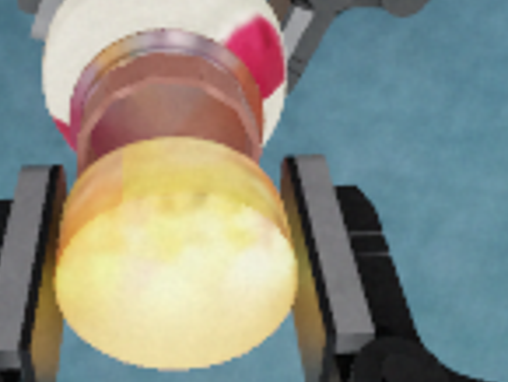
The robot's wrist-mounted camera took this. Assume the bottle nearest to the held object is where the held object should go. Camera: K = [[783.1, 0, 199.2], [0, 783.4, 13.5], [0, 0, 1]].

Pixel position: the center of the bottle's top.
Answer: [169, 162]
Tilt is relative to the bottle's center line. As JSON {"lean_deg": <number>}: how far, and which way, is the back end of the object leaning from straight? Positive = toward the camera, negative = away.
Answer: {"lean_deg": -8}
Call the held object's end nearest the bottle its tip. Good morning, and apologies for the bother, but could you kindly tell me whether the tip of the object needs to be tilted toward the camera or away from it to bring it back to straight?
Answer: Away
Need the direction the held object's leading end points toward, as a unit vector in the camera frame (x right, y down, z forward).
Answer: [-0.05, -0.43, 0.90]
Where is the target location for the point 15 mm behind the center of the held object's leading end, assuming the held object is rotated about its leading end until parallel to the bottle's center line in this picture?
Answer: [175, 274]
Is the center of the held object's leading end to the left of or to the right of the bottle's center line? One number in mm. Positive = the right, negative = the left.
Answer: 0
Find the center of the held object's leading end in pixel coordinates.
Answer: [172, 222]
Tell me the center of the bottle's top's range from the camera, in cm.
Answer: 14.1 cm
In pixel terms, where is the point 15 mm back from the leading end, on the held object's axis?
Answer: [174, 285]
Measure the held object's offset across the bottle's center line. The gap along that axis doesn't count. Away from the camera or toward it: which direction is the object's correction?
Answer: Toward the camera.
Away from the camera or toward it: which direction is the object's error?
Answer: Away from the camera.
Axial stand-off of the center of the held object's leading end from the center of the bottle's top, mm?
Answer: 4 mm
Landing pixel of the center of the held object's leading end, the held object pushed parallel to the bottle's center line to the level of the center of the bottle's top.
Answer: [172, 208]
